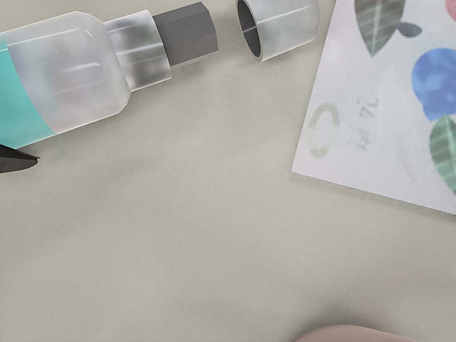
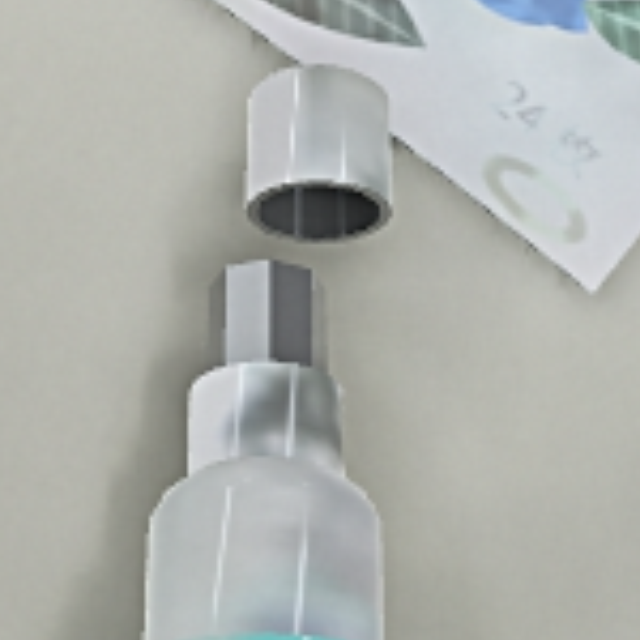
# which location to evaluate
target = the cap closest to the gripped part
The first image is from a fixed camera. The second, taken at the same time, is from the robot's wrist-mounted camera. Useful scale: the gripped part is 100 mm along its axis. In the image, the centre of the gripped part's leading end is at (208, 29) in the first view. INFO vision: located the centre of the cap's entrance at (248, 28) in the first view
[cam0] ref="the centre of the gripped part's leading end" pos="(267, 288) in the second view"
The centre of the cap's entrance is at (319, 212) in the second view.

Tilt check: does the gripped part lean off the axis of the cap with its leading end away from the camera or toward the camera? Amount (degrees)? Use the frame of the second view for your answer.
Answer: Away, 7°
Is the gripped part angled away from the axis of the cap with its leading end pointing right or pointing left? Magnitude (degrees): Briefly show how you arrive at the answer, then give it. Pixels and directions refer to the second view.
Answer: Leading end at (267, 288)
50 mm back along its center line: (264, 572)
If it were straight, that would be at (259, 581)
The difference has a component of 5.9 px right
At about 6.36 px/mm, that's 5.9 / 6.36 = 0.9 mm
Its tail end leans asin(0.9 / 50) = 1° that way, so its leading end points left
Answer: Left, 1°
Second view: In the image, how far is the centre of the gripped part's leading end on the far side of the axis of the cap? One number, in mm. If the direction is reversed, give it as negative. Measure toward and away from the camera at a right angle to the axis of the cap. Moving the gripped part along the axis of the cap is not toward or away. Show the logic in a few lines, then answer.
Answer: The second view: leading end at (267, 288), cap at (319, 212)
The first view: leading end at (208, 29), cap at (248, 28)
Let g be the gap along the axis, d the offset away from the second view's camera, and s the offset to the right in the second view
s ≈ -8.7 mm
In the second view it looks 12.9 mm out along the axis: 0.9 g + 0.43 d + 0.01 s = 12.9
In the first view it looks -5.2 mm across the axis (down is positive): 0.61 d + 0.79 s = -5.2
Solving: g = 13.1 mm, d = 2.7 mm
Answer: 2.7
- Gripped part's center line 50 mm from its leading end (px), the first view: (78, 71)
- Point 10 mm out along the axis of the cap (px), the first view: (223, 38)
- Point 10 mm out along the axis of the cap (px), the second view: (318, 266)
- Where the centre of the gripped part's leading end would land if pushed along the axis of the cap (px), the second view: (268, 218)
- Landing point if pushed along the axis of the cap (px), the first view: (239, 17)
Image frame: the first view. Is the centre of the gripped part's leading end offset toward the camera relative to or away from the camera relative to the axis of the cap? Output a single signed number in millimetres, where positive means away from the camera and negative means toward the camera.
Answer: 7.5
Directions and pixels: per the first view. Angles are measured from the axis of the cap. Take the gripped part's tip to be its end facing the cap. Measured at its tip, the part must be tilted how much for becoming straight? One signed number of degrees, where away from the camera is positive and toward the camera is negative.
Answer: -6°
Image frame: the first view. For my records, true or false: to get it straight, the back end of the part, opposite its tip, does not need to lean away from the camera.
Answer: False
